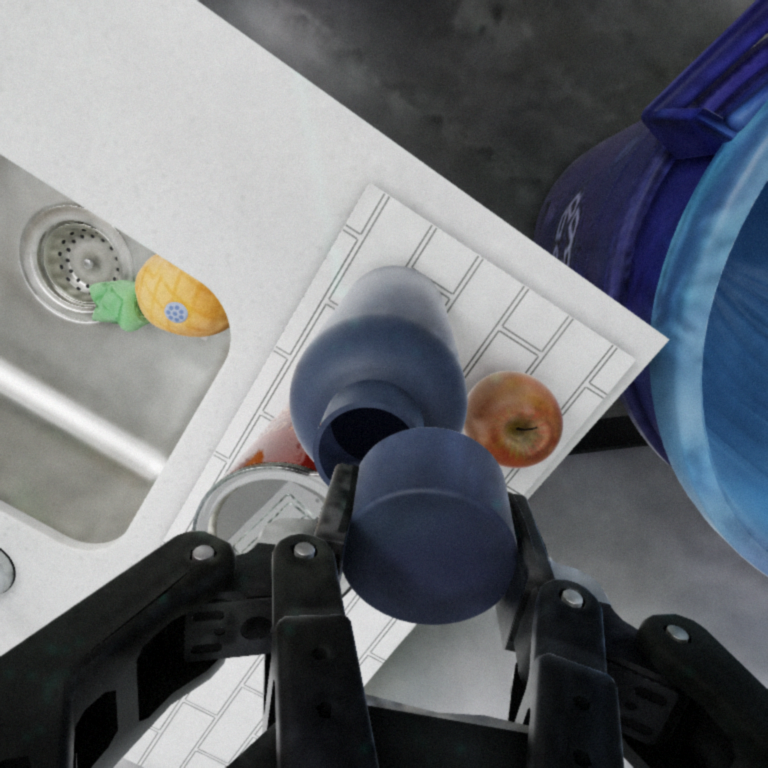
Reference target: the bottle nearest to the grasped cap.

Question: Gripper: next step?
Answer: Tilt the grasped cap's back end 7° towards the camera, pivoting on its leading end. Move the grasped cap 19 mm left and 1 mm away from the camera. Then push it straight on.
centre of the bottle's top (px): (368, 454)
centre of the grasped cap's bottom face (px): (429, 490)
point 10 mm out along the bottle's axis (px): (365, 468)
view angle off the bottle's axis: 27°
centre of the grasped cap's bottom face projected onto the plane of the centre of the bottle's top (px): (427, 454)
